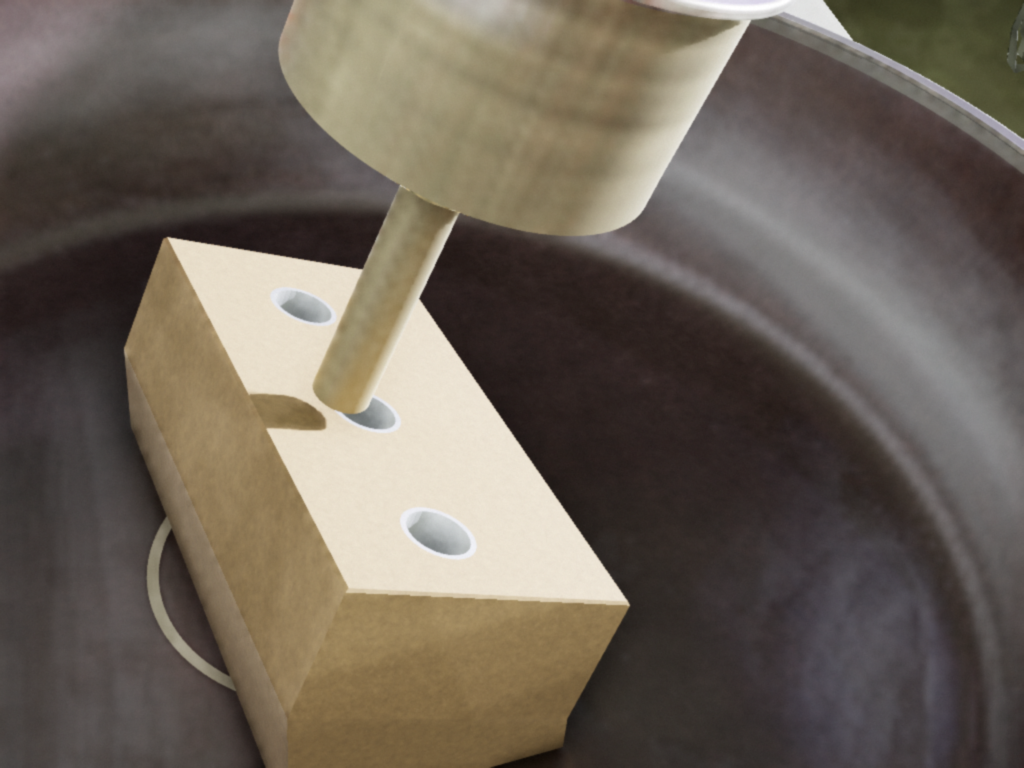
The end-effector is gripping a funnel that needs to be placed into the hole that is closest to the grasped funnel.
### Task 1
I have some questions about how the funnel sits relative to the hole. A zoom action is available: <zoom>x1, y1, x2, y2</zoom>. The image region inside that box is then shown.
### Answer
<zoom>190, 140, 550, 500</zoom>
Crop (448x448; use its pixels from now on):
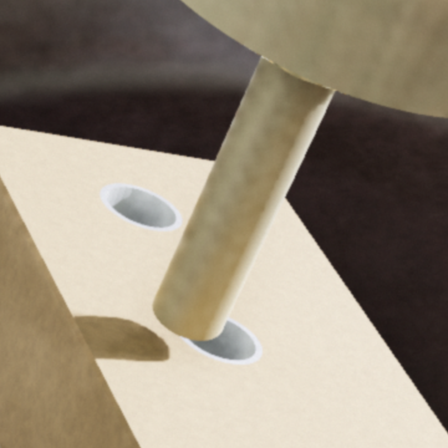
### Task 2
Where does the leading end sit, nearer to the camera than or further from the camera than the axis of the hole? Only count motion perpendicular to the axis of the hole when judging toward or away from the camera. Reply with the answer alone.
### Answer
Nearer
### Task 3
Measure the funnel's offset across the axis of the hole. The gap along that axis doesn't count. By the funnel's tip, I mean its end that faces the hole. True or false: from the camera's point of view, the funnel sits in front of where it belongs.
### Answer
True
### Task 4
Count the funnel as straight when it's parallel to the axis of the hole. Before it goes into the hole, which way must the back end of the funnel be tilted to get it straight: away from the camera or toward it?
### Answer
The back end must be tilted 8° away from the camera.
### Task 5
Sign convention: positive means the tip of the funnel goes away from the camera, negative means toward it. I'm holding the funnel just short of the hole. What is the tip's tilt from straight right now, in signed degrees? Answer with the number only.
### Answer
8
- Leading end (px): (187, 315)
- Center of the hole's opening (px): (218, 336)
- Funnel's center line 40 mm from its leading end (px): (297, 76)
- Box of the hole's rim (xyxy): [181, 313, 255, 360]
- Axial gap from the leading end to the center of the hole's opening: 4.8 mm
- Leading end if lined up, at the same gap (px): (231, 307)
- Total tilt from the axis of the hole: 8°
